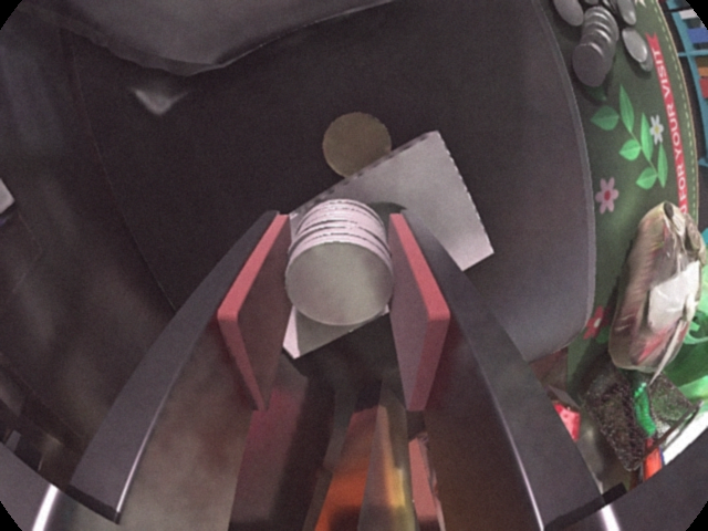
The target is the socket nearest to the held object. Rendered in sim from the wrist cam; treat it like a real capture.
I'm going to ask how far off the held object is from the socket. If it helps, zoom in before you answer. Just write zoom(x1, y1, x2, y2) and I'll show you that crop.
zoom(210, 80, 520, 390)
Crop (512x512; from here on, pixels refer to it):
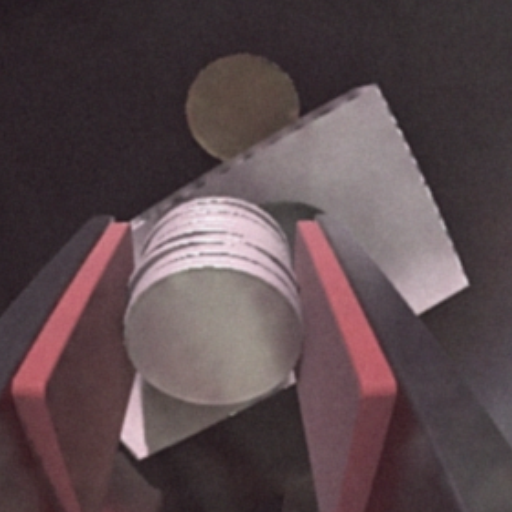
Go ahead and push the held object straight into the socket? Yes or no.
No. Tilt the held object's tail end 3° to the right and 12° nearer to the camera, pivoting on its leading end. Shift the held object 12 mm to the right and 6 mm further from the camera. Then push it straight in.
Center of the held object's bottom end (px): (216, 264)
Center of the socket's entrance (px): (284, 272)
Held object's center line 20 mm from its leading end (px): (211, 336)
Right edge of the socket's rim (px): (356, 261)
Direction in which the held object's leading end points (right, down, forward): [-0.01, -0.58, 0.82]
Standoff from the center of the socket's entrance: 7 mm
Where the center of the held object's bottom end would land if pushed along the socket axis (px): (216, 252)
